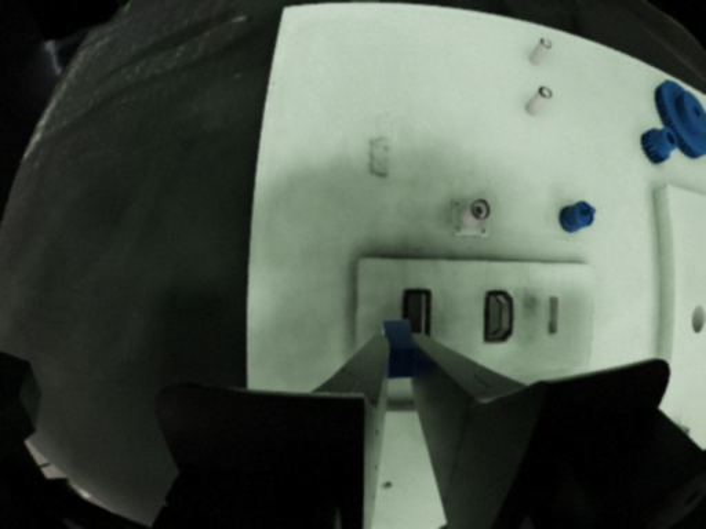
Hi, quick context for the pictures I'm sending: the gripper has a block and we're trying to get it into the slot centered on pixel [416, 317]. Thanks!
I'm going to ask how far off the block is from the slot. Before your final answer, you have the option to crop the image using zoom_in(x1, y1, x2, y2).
zoom_in(320, 250, 490, 420)
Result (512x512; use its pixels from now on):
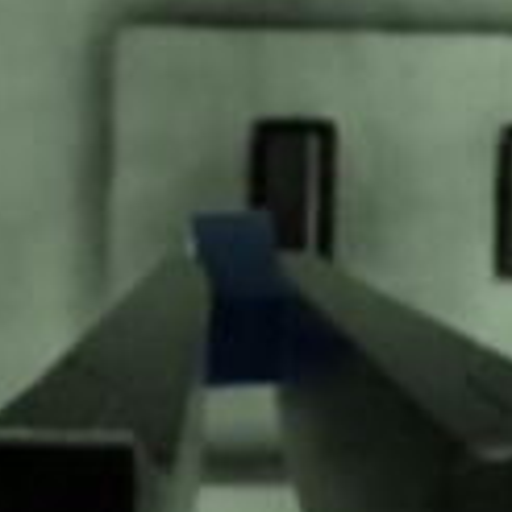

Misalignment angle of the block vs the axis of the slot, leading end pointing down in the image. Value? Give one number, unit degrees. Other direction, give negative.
-6

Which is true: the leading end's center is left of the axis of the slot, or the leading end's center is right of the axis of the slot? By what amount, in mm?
Left, 10.4 mm

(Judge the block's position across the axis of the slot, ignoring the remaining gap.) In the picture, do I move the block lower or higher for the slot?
Move it higher in the picture.

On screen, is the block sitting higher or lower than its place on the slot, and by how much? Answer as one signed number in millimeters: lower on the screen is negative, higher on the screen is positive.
-8.3 mm
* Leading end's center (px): x=221, y=275
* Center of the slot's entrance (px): x=291, y=205
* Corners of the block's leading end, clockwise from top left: x=195, y=206, x=245, y=205, x=245, y=341, x=196, y=343
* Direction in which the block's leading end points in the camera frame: [0.03, -0.03, 1.00]
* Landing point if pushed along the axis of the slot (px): x=215, y=265
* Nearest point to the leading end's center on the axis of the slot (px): x=302, y=210
